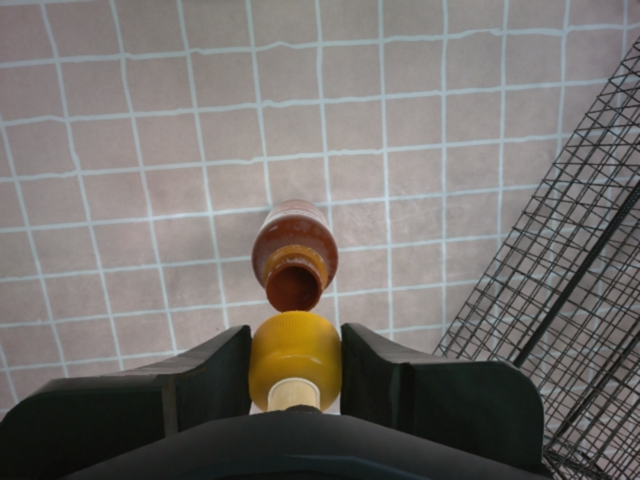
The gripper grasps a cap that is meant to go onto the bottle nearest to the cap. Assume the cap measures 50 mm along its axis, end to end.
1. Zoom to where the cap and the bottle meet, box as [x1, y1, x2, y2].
[180, 210, 420, 450]
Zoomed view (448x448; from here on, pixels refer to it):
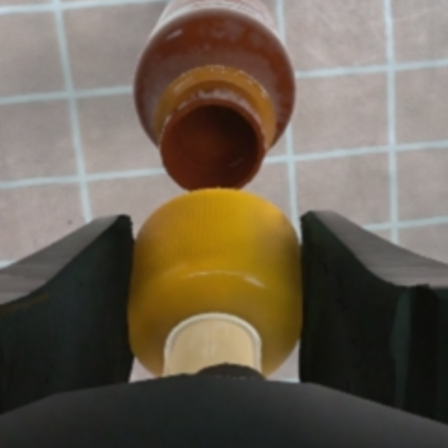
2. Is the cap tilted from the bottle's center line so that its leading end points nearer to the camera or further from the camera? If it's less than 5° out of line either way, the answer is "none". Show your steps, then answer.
Leading end at (217, 254)
20 mm back along its center line: (216, 338)
If it were straight, that would be at (216, 316)
The difference has a component of 24.6 px further from the camera
At about 5.41 px/mm, that's 24.6 / 5.41 = 4.5 mm
Its rear end leans asin(4.5 / 20) = 13° that way, so its leading end points nearer to the camera
So: nearer
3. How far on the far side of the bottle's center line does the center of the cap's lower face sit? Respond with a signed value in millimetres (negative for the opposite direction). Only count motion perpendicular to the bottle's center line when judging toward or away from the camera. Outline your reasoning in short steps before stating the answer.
Leading end at (217, 254), bottle at (212, 148)
Gap along the axis ≈ 30.0 mm
Pushed straight on, it lands at (218, 191)
Its miss has a component of 42.2 px further from the camera
Scale that way ≈ 4.0 px/mm
Offset = 42.2 / 4.0 = 10.6 mm
So: 10.6
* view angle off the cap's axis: 42°
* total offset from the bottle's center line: 10.7 mm
